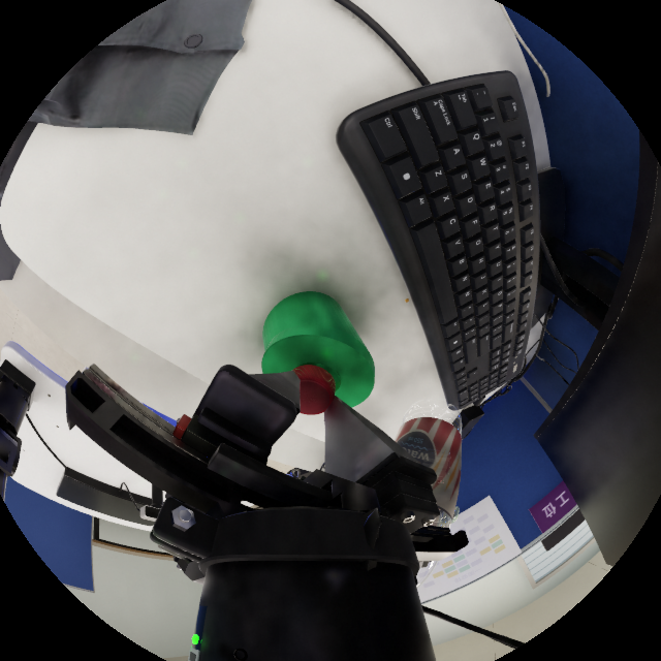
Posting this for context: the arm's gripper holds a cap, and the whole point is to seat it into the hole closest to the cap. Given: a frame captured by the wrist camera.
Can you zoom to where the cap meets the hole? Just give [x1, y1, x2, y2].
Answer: [240, 320, 360, 440]
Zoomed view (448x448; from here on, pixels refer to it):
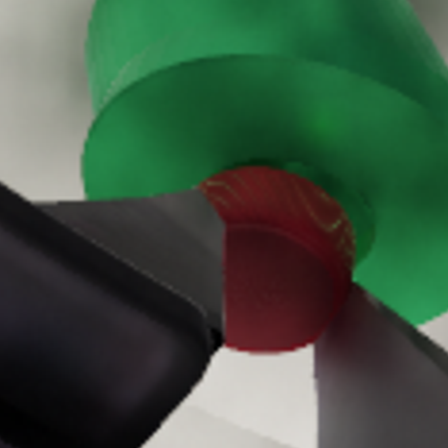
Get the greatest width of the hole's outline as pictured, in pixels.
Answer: 183
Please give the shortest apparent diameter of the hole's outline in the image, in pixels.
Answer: 116
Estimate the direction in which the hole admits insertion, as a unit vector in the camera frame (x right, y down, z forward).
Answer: [0.14, -0.62, 0.77]
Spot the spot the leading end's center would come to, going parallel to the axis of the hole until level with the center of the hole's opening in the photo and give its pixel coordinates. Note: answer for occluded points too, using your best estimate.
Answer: (277, 188)
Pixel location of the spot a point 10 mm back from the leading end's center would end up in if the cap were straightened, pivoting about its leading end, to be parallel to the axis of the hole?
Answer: (251, 291)
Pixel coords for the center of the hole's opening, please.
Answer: (284, 223)
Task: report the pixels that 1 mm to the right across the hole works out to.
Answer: 5.5
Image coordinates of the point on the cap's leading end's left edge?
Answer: (173, 222)
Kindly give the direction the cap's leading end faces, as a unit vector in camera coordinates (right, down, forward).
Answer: [0.06, -0.45, 0.89]
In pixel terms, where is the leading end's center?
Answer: (263, 243)
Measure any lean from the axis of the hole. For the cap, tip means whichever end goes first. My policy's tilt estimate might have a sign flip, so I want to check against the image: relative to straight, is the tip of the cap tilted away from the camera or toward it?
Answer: The tip is tilted away from the camera.
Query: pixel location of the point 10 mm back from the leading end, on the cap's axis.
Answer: (256, 283)
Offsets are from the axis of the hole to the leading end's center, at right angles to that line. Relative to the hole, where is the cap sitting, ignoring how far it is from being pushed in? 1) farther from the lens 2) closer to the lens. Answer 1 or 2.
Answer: 2
